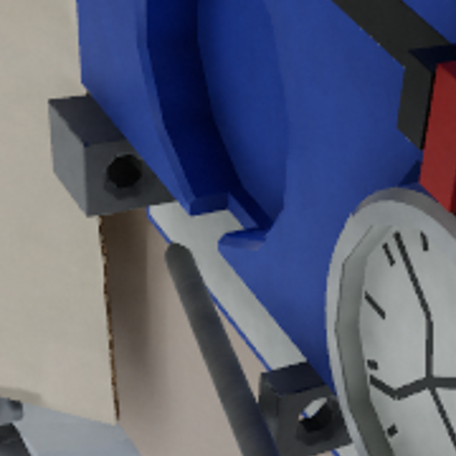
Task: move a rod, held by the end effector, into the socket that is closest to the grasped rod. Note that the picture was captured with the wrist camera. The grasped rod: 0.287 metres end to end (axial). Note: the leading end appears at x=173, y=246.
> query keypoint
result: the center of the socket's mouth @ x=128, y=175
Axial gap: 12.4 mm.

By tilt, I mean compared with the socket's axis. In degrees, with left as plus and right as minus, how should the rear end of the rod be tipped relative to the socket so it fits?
-7°

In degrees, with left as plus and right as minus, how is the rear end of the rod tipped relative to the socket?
+7°

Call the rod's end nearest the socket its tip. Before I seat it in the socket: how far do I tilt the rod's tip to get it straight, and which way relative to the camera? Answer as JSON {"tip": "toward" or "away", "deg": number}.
{"tip": "toward", "deg": 16}

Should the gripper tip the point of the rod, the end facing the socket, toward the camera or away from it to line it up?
Toward the camera

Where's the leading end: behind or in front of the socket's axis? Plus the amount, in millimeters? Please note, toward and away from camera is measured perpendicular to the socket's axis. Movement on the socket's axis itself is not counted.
8 mm behind
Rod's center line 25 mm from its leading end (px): x=200, y=310
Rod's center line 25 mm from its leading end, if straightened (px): x=237, y=327
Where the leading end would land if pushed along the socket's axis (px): x=144, y=209
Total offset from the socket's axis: 8 mm
